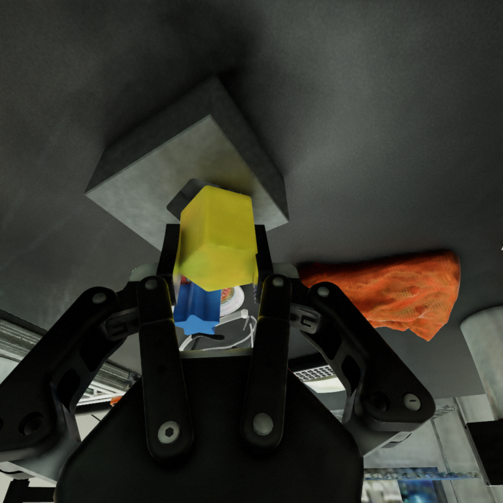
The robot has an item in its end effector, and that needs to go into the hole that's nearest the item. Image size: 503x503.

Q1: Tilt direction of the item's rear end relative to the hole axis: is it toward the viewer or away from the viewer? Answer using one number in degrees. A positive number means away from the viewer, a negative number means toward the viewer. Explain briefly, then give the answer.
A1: If it were straight, the item would be seen about 45° from end-on
It's seen about 44° from end-on
Its rear end leans 45 - 44 = 1° toward the viewer, so its leading end points away from the viewer
So: -1
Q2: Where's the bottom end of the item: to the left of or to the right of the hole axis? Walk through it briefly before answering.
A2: Leading end at x=218, y=213, hole at x=207, y=209
Gap along the axis ≈ 2.2 mm
Pushed straight in, it lands at x=219, y=210
Its miss has a component of 11.9 px to the right
Scale that way ≈ 1.77 px/mm
Offset = 11.9 / 1.77 = 6.7 mm
So: right
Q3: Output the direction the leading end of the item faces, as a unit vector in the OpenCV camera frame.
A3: [-0.08, -0.77, 0.63]
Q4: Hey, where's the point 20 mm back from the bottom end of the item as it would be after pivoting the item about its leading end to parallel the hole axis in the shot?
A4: x=217, y=239
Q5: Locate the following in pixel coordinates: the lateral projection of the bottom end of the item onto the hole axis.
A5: x=206, y=212
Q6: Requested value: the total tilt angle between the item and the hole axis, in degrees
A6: 4
